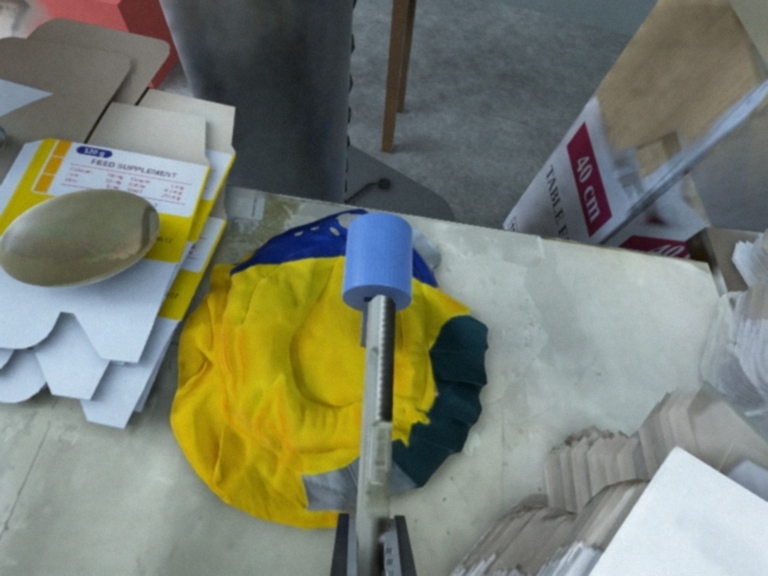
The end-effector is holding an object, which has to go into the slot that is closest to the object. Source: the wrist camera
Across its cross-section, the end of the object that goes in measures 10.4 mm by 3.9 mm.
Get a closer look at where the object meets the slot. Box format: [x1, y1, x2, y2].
[330, 250, 450, 370]
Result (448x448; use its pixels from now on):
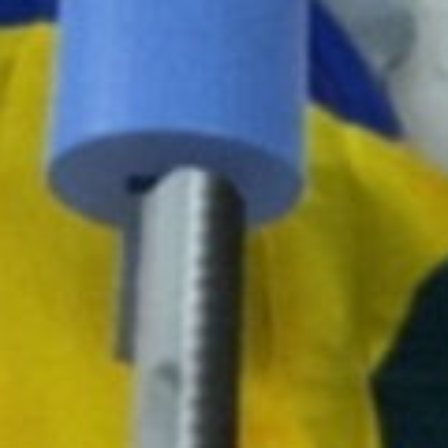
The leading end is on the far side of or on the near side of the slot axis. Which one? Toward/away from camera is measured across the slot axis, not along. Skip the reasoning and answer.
Near side
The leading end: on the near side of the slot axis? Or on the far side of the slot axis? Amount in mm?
Near side, 8 mm
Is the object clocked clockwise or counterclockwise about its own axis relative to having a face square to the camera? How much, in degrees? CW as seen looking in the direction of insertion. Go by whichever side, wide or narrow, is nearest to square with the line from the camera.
Clockwise, 20°
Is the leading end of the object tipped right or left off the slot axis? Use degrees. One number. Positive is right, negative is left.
0
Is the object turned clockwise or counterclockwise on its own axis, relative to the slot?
Clockwise
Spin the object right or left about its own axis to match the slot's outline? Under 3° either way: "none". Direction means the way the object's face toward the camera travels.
Left
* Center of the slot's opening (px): [174, 187]
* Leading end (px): [196, 177]
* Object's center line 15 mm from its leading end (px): [190, 309]
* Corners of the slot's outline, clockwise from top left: [127, 175], [225, 183], [220, 199], [124, 192]
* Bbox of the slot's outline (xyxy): [124, 175, 225, 199]
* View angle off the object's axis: 68°
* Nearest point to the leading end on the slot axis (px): [173, 205]
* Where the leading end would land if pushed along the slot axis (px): [196, 158]
